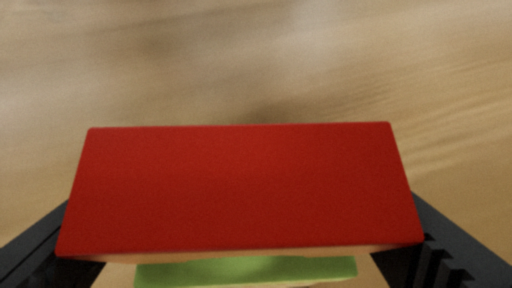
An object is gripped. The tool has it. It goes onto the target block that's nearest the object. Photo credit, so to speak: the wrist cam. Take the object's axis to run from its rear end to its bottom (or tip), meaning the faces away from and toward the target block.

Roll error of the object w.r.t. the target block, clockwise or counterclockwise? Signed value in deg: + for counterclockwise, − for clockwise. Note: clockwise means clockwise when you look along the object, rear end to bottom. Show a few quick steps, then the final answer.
Across its bottom, its midline runs from [137, 217] to [350, 210]
Matched to the target block, that would run from [137, 218] to [350, 209]
So it's rolled about 1° clockwise
Final answer: -1

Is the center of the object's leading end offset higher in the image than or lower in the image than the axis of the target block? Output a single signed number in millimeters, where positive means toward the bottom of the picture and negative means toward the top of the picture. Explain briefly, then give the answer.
Bottom at [245, 213], target block at [246, 224]
Gap along the axis ≈ 3.8 mm
Pushed straight on, it lands at [245, 217]
Its miss has a component of 7.4 px toward the top of the picture
Scale that way ≈ 3.45 px/mm
Offset = 7.4 / 3.45 = 2.1 mm
Final answer: -2.1

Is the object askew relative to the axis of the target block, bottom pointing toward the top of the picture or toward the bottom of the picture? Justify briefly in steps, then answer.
Bottom at [245, 213]
30 mm back along its center line: [243, 179]
If it were straight, that would be at [243, 166]
The difference has a component of 12.5 px toward the bottom of the picture
At about 5.0 px/mm, that's 12.5 / 5.0 = 2.5 mm
Its rear end leans asin(2.5 / 30) = 5° that way, so its bottom points toward the top of the picture
Final answer: up

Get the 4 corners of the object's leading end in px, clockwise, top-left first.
[143, 176], [342, 170], [359, 255], [129, 264]

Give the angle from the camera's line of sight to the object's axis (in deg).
12

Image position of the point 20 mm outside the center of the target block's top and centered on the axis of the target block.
[245, 202]

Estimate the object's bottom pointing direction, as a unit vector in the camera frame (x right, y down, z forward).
[-0.02, 0.44, 0.90]
